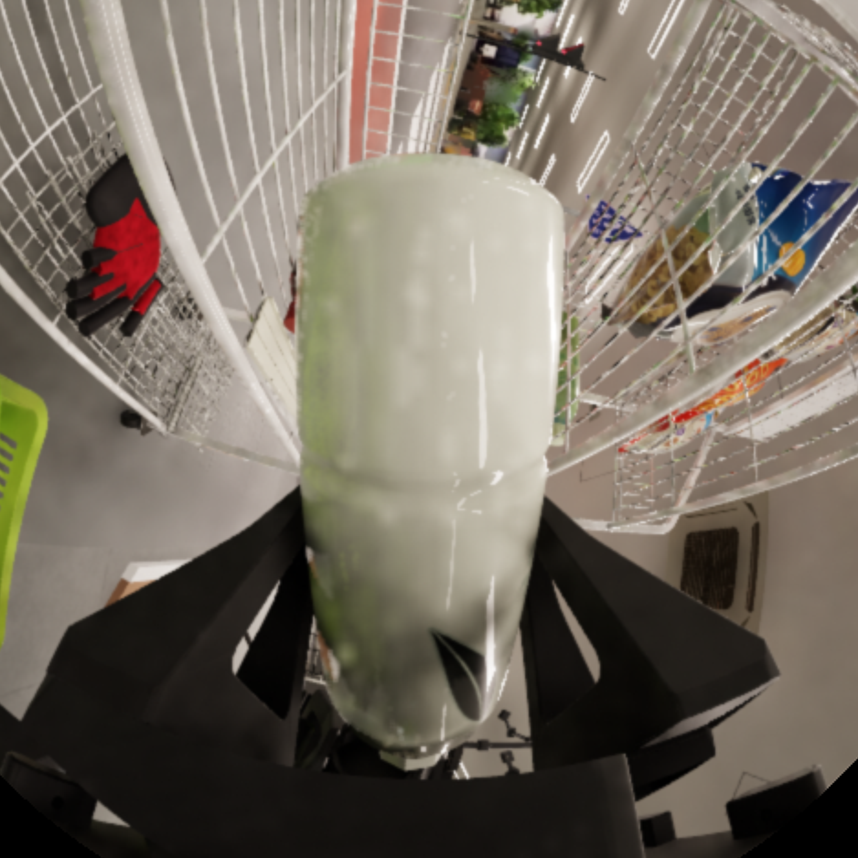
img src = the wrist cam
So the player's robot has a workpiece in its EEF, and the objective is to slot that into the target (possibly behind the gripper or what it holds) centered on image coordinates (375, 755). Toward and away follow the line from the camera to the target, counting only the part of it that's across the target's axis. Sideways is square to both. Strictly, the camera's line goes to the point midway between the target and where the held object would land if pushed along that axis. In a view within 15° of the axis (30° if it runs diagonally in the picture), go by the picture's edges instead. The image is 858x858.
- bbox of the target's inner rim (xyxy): [337, 726, 413, 786]
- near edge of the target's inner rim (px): (358, 782)
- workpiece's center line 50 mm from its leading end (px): (414, 669)
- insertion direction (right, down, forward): [-0.25, 0.96, 0.14]
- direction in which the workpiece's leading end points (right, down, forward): [-0.03, 0.99, 0.13]
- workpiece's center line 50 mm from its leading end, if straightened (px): (452, 673)
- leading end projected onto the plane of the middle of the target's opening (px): (407, 748)

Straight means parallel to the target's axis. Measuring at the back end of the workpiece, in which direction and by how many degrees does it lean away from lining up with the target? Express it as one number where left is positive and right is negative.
+12.3°

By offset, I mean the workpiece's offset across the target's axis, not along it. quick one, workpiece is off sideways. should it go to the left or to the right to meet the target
to the left

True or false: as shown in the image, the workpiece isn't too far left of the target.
True

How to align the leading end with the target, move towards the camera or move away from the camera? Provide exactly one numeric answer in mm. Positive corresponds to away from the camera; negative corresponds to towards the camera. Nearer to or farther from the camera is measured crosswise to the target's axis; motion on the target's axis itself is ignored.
-10

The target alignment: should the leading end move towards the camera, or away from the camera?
towards
